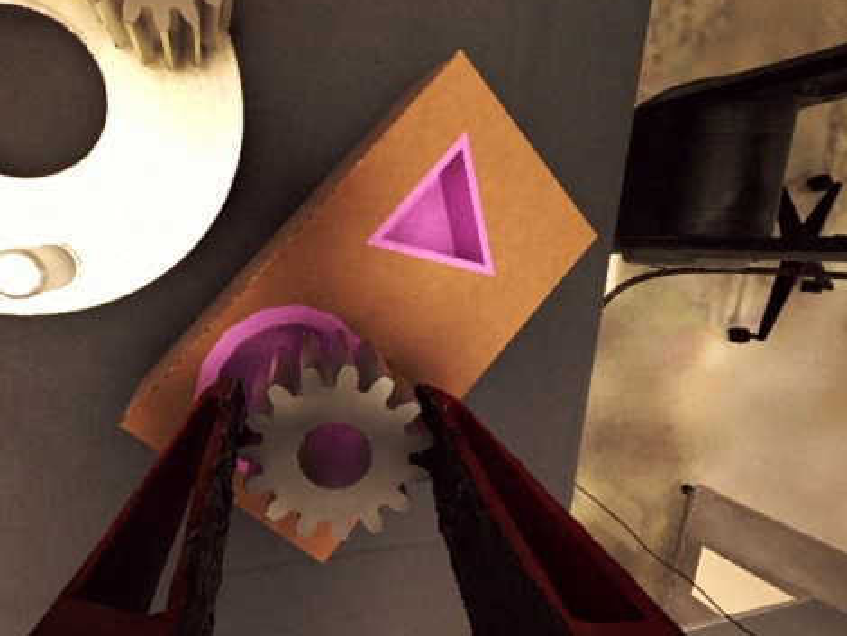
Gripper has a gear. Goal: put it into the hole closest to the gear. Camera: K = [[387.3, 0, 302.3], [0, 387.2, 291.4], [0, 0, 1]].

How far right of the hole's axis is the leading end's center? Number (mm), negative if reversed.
7.8
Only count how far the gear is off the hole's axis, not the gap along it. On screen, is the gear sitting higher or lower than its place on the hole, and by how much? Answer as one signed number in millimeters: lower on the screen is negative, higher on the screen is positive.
+3.8 mm
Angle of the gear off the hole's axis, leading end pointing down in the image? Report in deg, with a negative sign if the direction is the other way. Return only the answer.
-3
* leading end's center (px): (328, 401)
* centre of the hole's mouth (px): (288, 394)
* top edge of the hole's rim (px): (288, 322)
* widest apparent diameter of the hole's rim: 148 px
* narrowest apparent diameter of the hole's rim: 135 px
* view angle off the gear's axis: 27°
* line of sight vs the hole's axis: 25°
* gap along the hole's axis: 16.4 mm
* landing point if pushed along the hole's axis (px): (312, 380)
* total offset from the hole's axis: 8.6 mm
